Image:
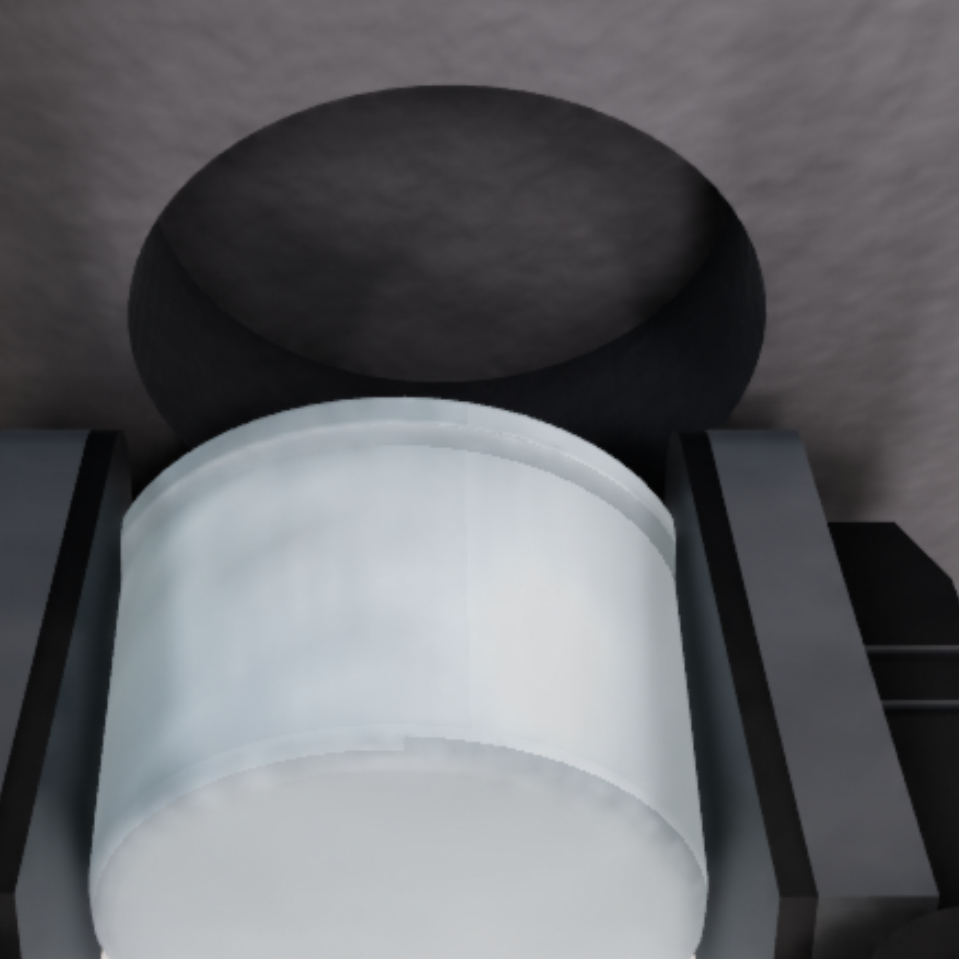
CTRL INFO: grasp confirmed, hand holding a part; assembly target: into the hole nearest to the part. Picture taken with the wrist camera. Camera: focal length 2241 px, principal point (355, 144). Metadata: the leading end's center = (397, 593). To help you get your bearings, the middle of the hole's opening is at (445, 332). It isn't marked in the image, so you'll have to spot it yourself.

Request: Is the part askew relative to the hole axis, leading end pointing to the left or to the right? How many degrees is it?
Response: 0°

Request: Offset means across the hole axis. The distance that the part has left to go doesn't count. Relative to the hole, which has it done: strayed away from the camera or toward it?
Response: away
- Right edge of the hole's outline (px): (765, 331)
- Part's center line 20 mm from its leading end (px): (397, 904)
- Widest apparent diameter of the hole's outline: 637 px
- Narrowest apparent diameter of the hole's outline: 452 px
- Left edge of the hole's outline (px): (128, 334)
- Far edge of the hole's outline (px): (445, 539)

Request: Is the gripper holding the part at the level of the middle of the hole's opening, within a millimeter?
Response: No
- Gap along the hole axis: 5 mm
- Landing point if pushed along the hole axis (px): (398, 532)
